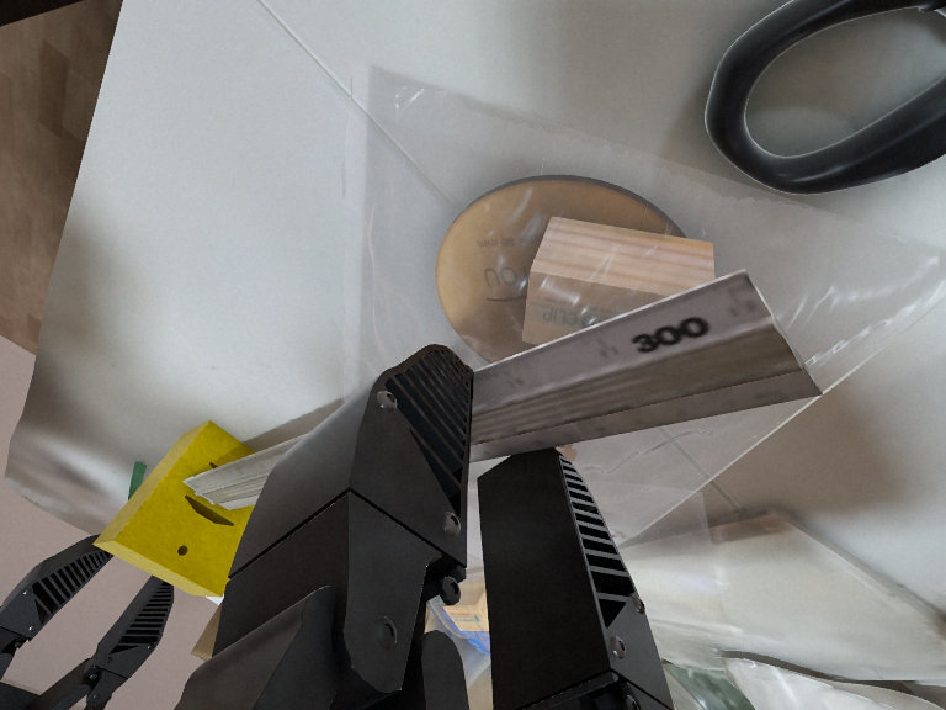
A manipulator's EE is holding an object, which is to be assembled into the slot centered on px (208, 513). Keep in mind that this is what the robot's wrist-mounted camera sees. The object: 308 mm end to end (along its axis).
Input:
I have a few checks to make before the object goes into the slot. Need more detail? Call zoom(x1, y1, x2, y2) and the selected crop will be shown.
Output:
zoom(130, 440, 310, 620)
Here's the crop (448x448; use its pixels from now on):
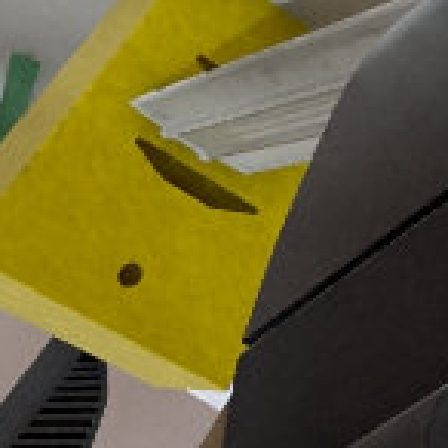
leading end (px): (187, 141)
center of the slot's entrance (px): (193, 183)
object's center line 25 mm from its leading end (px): (222, 132)
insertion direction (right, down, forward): [-0.72, 0.28, 0.64]
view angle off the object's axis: 16°
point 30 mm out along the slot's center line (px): (245, 173)
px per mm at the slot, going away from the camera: 4.6
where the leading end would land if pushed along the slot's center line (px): (183, 142)
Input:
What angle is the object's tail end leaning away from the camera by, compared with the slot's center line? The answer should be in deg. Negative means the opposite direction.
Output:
-3
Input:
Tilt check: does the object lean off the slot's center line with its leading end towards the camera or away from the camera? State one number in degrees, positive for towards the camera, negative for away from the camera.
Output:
-3
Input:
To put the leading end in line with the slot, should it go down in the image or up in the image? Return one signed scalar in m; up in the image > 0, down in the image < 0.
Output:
-0.0098
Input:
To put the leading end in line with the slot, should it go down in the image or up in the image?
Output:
down
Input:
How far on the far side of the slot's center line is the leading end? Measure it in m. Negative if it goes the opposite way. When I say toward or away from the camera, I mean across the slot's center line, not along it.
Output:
-0.0010
